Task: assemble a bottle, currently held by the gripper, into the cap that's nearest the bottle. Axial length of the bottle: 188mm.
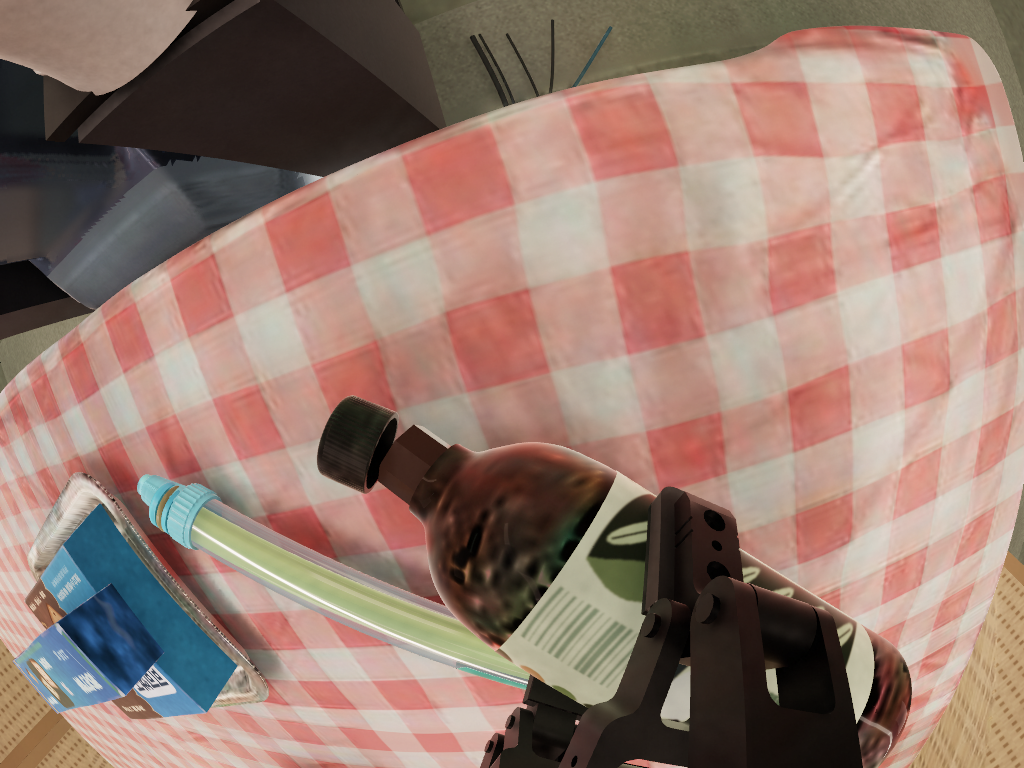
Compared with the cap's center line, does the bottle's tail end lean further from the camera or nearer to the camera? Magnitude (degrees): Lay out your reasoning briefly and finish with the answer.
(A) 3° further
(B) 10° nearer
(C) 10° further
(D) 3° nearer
If it were straight, the bottle would be seen about 81° from end-on
It's seen about 71° from end-on
Its tail end leans 81 - 71 = 10° nearer to the camera, so its leading end points further from the camera
=> B
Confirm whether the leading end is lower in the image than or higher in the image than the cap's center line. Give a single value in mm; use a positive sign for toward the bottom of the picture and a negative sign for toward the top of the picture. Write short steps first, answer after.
Leading end at [400, 453], cap at [382, 453]
Gap along the axis ≈ 5.7 mm
Pushed straight in, it lands at [384, 446]
Its miss has a component of 7.3 px toward the top of the picture
Scale that way ≈ 3.07 px/mm
Offset = 7.3 / 3.07 = 2.4 mm
=> -2.4
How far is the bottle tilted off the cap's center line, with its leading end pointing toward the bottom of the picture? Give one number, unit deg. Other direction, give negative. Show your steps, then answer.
Leading end at [400, 453]
50 mm back along its center line: [530, 544]
If it were straight, that would be at [546, 507]
The difference has a component of 39.5 px toward the bottom of the picture
At about 3.17 px/mm, that's 39.5 / 3.17 = 12.5 mm
Its tail end leans asin(12.5 / 50) = 14° that way, so its leading end points toward the top of the picture
=> -14
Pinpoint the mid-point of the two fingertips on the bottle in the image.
[624, 574]
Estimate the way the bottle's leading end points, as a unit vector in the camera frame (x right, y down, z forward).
[-0.82, -0.52, 0.22]
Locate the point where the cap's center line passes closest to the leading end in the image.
[398, 460]
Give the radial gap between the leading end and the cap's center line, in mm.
2.4
